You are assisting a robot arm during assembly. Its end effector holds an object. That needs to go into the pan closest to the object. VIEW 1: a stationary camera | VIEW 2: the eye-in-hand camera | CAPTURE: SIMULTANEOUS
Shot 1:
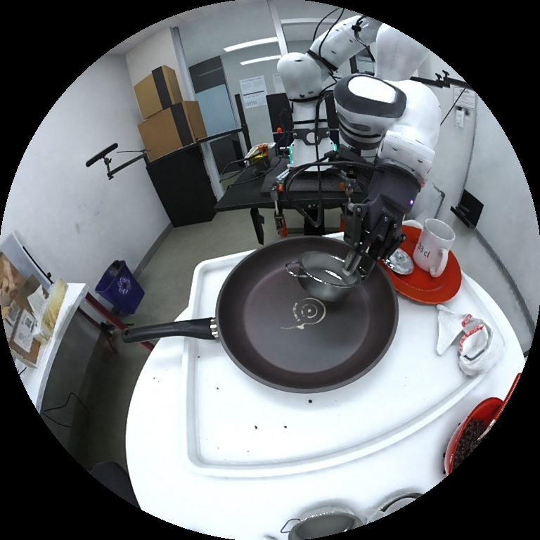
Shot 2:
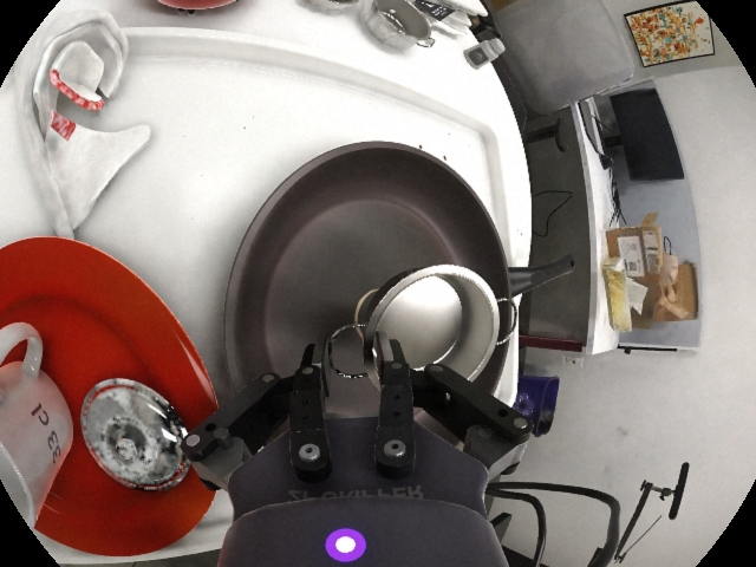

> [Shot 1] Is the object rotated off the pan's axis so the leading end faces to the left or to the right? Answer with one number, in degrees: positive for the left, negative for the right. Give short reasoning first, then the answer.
Leading end at (323,284)
30 mm back along its center line: (330,267)
If it were straight, that would be at (324,271)
The difference has a component of 5.5 px to the right
At about 0.69 px/mm, that's 5.5 / 0.69 = 8.0 mm
Its tail end leans asin(8.0 / 30) = 15° that way, so its leading end points to the left
=> 15
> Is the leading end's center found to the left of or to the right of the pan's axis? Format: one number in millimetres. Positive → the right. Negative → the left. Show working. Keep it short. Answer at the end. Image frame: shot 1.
Leading end at (323,284), pan at (306,293)
Gap along the axis ≈ 21.5 mm
Pushed straight in, it lands at (323,292)
Its miss has a component of 16.5 px to the right
Scale that way ≈ 0.61 px/mm
Offset = 16.5 / 0.61 = 27.0 mm
=> 27.0
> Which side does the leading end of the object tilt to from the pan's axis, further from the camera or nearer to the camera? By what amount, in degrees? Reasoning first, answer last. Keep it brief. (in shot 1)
Leading end at (323,284)
30 mm back along its center line: (330,267)
If it were straight, that would be at (324,271)
The difference has a component of 4.6 px further from the camera
At about 0.51 px/mm, that's 4.6 / 0.51 = 9.0 mm
Its tail end leans asin(9.0 / 30) = 17° that way, so its leading end points nearer to the camera
=> Nearer, 17 degrees
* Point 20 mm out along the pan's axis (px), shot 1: (306,285)
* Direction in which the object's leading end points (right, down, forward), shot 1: [-0.15, 0.84, 0.52]
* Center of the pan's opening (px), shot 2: (423,324)
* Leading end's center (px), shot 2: (418,324)
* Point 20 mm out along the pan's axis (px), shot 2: (441,327)
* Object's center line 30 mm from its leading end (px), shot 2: (437,340)
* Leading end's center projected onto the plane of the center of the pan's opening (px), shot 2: (399,321)
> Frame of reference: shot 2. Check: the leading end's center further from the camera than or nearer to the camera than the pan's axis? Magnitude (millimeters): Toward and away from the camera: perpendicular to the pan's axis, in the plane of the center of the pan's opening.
Nearer, 26.9 mm
